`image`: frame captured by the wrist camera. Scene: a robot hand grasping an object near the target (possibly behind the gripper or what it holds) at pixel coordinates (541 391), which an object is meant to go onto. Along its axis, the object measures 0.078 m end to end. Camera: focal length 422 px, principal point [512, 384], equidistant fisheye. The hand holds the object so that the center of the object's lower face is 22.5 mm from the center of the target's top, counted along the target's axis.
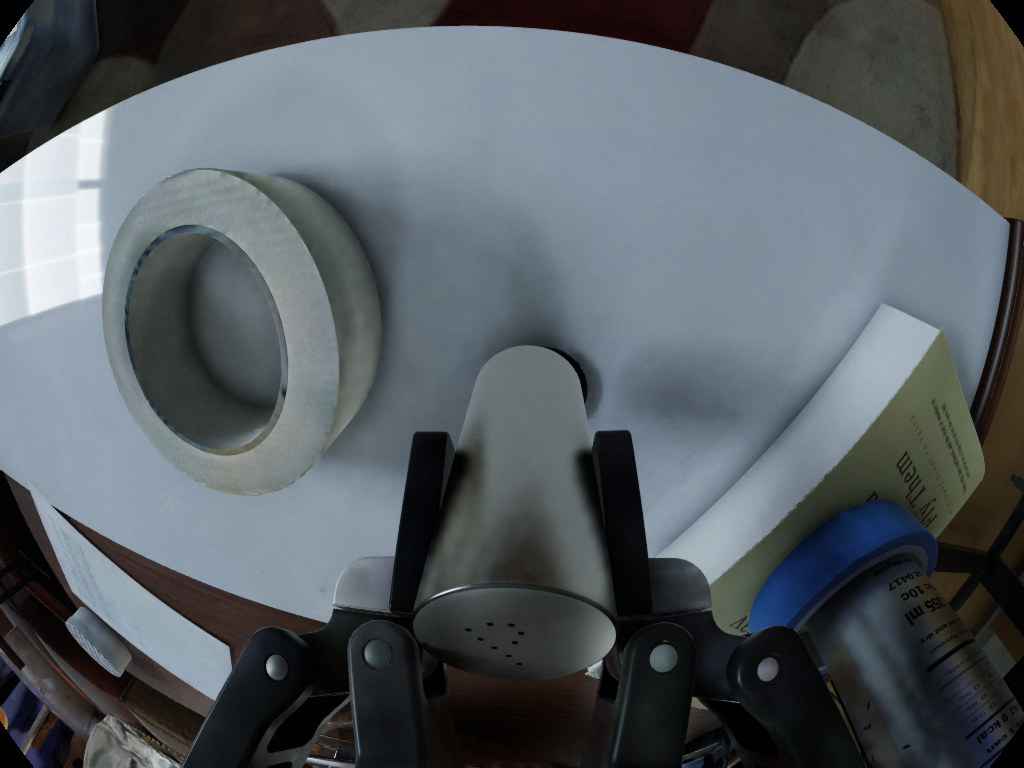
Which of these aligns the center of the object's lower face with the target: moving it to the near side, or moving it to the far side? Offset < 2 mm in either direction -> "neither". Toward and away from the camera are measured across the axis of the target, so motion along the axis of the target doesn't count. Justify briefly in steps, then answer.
Leading end at [528, 395], target at [541, 391]
Gap along the axis ≈ 22.5 mm
Pushed straight on, it lands at [528, 370]
Its miss has a component of 21.6 px to the near side
Scale that way ≈ 2.7 px/mm
Offset = 21.6 / 2.7 = 8.0 mm
So: far side
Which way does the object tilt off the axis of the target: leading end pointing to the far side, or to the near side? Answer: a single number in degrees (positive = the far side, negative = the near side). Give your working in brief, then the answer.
If it were straight, the object would be seen about 22° from end-on
It's seen about 29° from end-on
Its tail end leans 29 - 22 = 7° to the far side, so its leading end points to the near side
So: -7
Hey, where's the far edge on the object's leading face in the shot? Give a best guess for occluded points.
[528, 439]
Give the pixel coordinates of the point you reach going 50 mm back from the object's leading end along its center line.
[521, 518]
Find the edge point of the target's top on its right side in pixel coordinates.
[587, 391]
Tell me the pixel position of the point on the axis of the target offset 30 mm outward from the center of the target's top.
[542, 430]
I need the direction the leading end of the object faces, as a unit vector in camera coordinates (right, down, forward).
[0.06, -0.46, 0.89]
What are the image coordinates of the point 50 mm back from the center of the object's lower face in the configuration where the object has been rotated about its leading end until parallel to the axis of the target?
[524, 495]
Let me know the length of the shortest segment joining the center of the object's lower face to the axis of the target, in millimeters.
9.0 mm
